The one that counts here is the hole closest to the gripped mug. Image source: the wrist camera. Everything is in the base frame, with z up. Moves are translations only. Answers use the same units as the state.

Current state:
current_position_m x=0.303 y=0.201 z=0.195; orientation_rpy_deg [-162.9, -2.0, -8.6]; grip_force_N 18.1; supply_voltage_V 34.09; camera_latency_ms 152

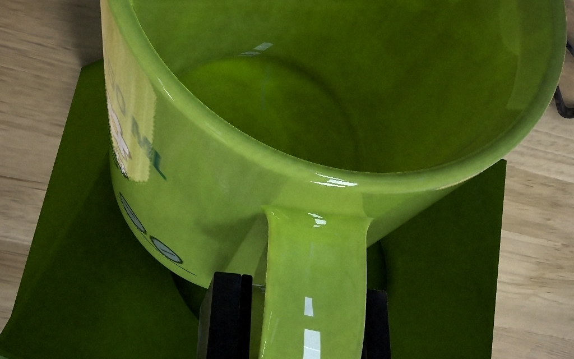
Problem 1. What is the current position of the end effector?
x=0.303 y=0.201 z=0.195
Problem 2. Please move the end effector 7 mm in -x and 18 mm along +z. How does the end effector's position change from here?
x=-0.007 y=0.000 z=0.018
